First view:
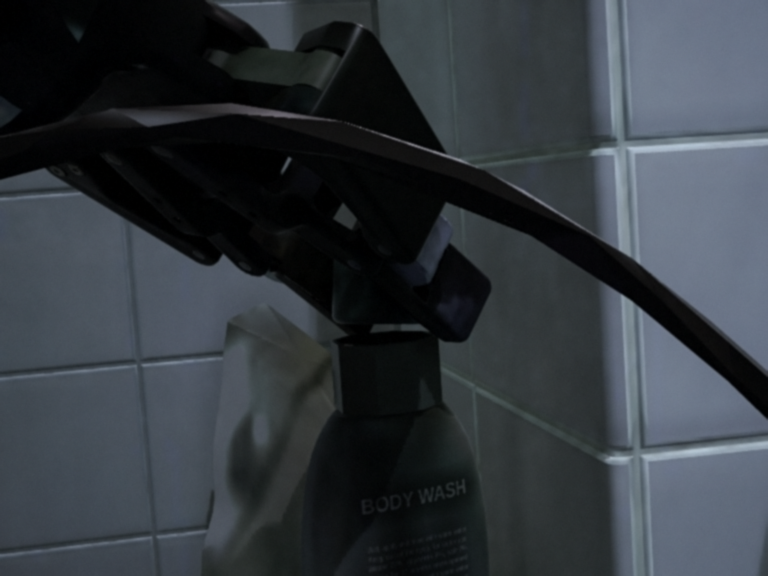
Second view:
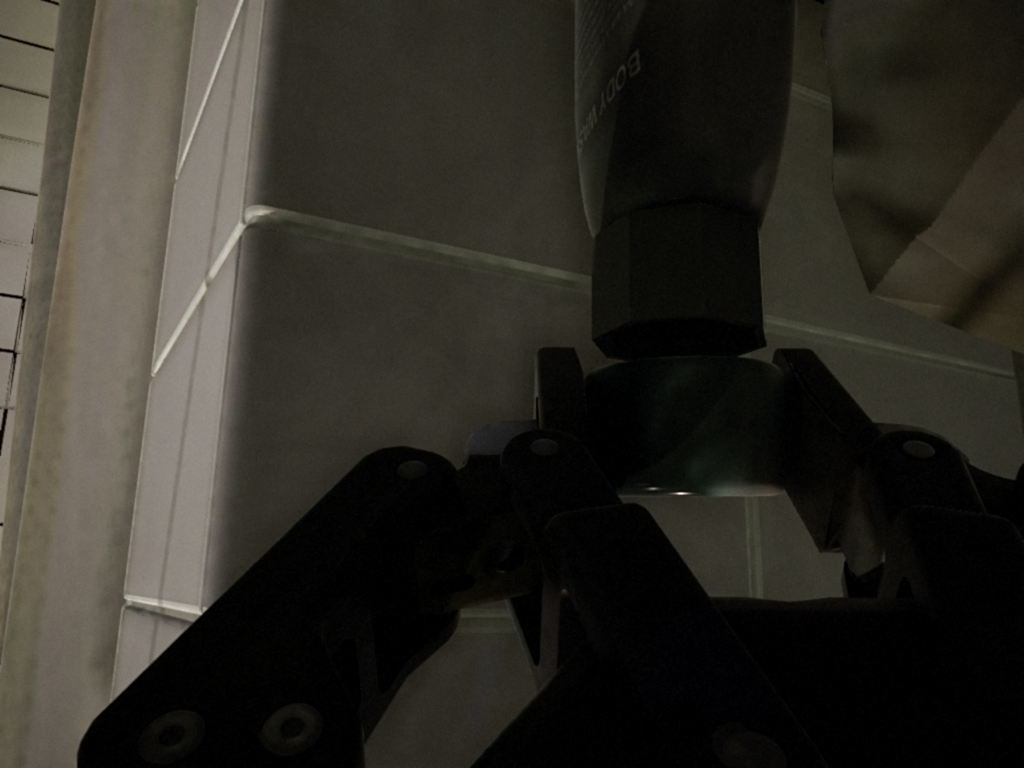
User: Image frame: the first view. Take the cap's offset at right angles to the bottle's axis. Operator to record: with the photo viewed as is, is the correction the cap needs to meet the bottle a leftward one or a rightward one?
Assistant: Leftward
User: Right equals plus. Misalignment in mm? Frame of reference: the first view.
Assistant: 3.5 mm
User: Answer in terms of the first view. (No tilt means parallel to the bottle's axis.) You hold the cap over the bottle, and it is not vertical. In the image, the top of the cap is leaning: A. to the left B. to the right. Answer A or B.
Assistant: B
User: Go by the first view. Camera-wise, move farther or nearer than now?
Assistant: Nearer
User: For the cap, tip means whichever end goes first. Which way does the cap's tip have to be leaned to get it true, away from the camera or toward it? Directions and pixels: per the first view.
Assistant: Away
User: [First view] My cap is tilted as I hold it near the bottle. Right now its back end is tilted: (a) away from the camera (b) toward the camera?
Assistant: a
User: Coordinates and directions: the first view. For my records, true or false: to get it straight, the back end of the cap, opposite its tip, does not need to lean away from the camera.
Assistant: True
